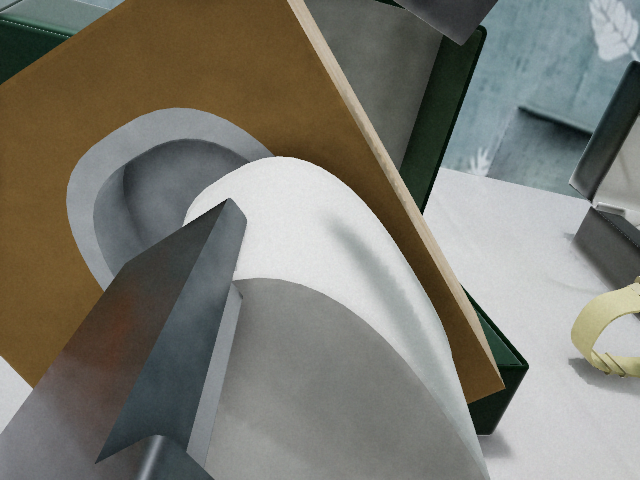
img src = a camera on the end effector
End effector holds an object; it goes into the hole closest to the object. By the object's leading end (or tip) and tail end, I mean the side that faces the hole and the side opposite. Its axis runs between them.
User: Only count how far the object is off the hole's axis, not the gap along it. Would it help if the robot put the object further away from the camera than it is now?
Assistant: Yes

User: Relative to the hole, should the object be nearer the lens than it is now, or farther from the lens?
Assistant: Farther

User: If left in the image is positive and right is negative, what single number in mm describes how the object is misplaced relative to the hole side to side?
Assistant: -18.8 mm
